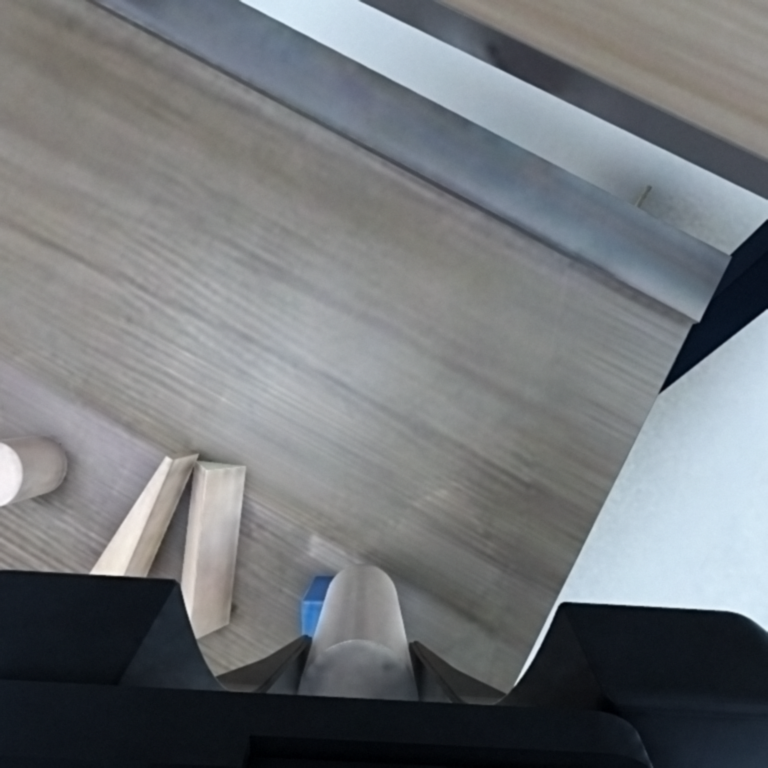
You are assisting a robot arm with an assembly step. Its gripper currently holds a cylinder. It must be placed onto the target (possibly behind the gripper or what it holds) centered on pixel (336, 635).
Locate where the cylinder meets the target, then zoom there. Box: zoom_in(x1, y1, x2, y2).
zoom_in(130, 328, 570, 768)
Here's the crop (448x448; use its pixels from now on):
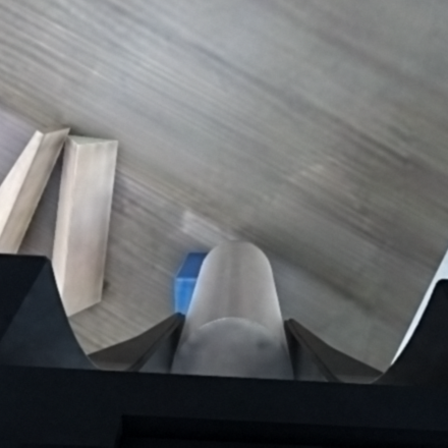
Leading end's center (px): [235, 277]
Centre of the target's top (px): [209, 313]
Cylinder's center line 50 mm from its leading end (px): [234, 323]
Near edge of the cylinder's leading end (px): [245, 240]
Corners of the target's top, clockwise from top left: [174, 277], [245, 278], [245, 349], [174, 348]
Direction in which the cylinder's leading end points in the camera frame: [-0.03, 0.14, 0.99]
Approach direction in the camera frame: [0.04, 0.02, 1.00]
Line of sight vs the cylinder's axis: 15 degrees
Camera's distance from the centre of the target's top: 23.9 cm
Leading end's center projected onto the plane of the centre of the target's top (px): [236, 273]
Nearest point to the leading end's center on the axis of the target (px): [208, 318]
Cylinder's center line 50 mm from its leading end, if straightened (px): [221, 343]
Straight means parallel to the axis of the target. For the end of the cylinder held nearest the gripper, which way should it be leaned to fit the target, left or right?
left
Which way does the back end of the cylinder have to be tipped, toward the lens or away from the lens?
Away from the lens
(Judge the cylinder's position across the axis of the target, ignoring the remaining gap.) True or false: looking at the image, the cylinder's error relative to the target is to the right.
True
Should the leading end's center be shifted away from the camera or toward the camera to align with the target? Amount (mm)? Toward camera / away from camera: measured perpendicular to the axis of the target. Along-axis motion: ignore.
Away, 19 mm
